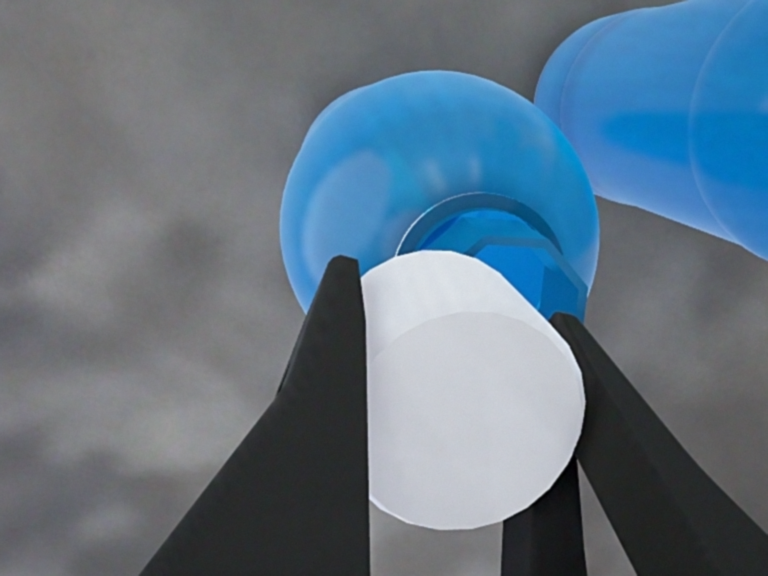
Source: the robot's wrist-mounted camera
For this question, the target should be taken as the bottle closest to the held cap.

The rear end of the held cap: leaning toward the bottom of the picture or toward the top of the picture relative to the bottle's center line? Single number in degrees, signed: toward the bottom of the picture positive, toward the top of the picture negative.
4.2
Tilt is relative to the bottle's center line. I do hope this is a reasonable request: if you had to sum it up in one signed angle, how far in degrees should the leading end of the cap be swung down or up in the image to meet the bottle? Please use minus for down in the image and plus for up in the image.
-4.2°
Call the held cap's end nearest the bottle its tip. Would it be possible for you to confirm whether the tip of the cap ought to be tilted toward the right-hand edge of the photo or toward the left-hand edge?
It ought to be tilted toward the right-hand edge.
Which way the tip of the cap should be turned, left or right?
It should be turned to the right.
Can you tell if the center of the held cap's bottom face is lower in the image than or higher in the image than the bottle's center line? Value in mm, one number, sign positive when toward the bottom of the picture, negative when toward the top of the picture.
4.0
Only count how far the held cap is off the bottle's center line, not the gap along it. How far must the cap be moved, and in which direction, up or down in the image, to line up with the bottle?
4.0 mm up
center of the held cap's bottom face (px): (428, 352)
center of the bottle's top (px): (508, 313)
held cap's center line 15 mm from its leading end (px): (450, 394)
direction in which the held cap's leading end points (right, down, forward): [-0.14, -0.28, 0.95]
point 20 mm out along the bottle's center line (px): (541, 351)
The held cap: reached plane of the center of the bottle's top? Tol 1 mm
no
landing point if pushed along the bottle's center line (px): (423, 340)
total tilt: 5.6°
